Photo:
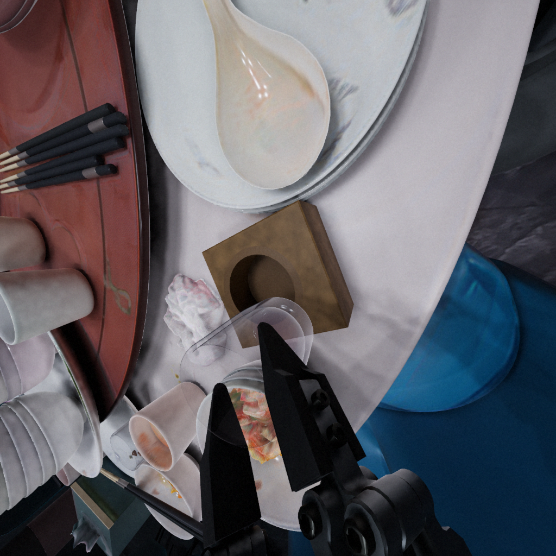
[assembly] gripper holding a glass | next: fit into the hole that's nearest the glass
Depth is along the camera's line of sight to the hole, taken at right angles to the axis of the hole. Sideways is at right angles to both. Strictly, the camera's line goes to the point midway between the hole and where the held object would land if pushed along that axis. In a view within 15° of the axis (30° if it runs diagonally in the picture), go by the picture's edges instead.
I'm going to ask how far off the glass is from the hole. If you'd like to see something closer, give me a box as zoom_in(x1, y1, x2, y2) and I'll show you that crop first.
zoom_in(130, 190, 390, 450)
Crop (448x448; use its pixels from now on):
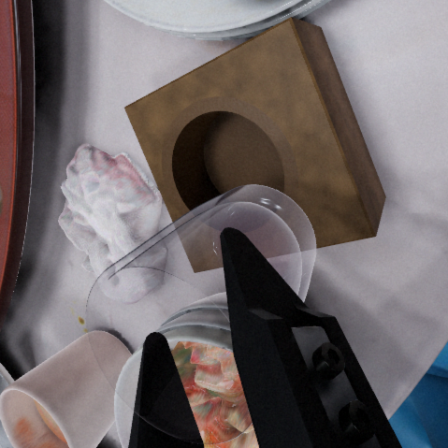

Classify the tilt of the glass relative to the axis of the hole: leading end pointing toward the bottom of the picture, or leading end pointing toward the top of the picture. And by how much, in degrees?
1° up

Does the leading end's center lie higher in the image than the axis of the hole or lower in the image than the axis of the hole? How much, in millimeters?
31.2 mm lower

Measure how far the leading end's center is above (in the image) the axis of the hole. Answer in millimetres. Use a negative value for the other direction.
-31.2

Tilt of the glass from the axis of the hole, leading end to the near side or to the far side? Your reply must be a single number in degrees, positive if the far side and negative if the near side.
1
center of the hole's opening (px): (224, 174)
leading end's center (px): (261, 237)
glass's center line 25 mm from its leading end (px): (236, 268)
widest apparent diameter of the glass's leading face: 116 px
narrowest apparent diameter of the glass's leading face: 95 px
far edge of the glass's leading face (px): (225, 264)
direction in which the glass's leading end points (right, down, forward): [0.38, -0.23, 0.89]
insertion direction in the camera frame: [0.40, -0.22, 0.89]
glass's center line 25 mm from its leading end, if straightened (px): (234, 267)
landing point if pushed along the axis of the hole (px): (262, 235)
